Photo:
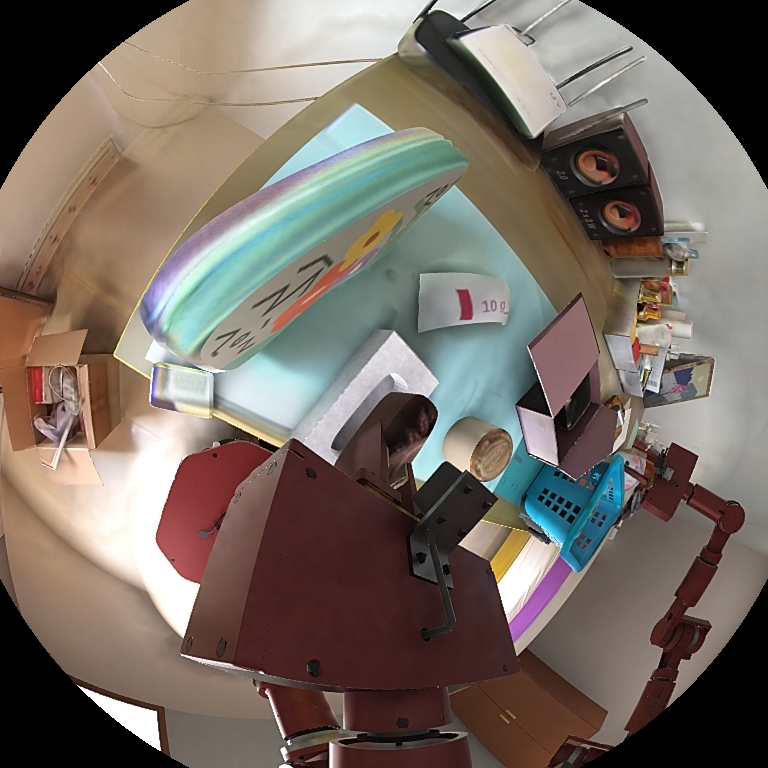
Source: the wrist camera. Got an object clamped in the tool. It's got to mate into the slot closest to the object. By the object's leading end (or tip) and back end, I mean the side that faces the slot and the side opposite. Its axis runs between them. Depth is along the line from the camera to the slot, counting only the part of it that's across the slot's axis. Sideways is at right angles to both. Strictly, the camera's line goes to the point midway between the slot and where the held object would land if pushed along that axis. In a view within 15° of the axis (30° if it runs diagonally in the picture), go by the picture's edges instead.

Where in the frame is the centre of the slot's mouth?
[370, 418]

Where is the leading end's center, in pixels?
[372, 440]

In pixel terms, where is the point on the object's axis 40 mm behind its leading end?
[398, 453]

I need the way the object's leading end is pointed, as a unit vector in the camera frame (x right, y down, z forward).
[-0.43, -0.03, 0.90]

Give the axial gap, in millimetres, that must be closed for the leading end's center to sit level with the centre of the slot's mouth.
19 mm

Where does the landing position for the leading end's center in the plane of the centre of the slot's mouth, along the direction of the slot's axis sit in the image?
[362, 431]

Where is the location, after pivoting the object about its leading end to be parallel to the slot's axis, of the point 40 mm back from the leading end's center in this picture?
[399, 463]

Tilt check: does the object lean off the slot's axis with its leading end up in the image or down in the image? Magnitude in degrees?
down, 6.6 deg

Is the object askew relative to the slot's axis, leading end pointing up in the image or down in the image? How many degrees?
down, 6.6 deg

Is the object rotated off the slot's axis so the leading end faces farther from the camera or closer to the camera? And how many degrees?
farther, 7.5 deg

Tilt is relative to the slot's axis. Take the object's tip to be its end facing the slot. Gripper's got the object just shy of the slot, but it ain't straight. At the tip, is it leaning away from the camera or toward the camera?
Away
